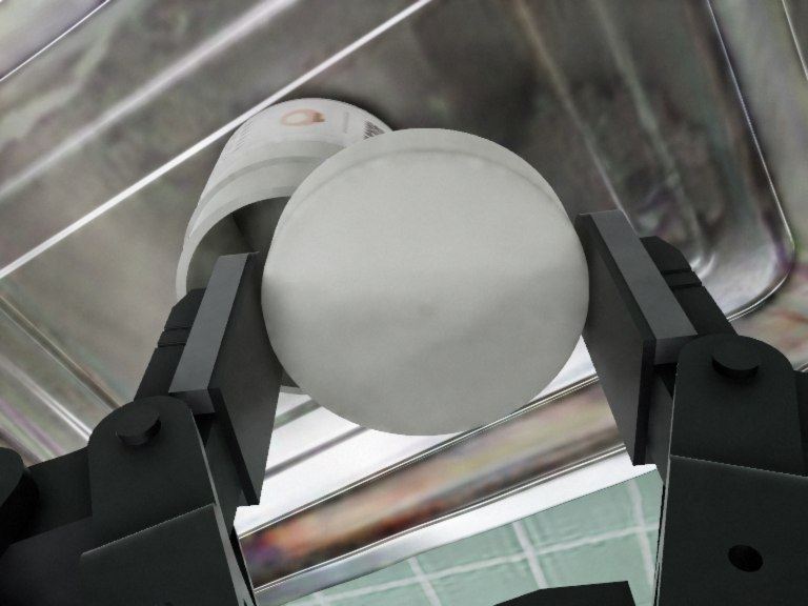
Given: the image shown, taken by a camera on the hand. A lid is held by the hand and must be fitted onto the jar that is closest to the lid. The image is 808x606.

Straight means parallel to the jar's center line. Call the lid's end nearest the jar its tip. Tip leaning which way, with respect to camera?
Away from the camera.
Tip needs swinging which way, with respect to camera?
Toward the camera.
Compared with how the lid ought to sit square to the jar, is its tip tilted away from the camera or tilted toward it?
Away from the camera
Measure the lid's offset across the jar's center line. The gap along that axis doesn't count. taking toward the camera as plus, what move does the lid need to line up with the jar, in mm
-9.1 mm
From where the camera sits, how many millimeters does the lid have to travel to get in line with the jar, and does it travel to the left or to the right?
21.5 mm, to the left
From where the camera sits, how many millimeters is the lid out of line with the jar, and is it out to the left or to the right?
21.5 mm, to the right
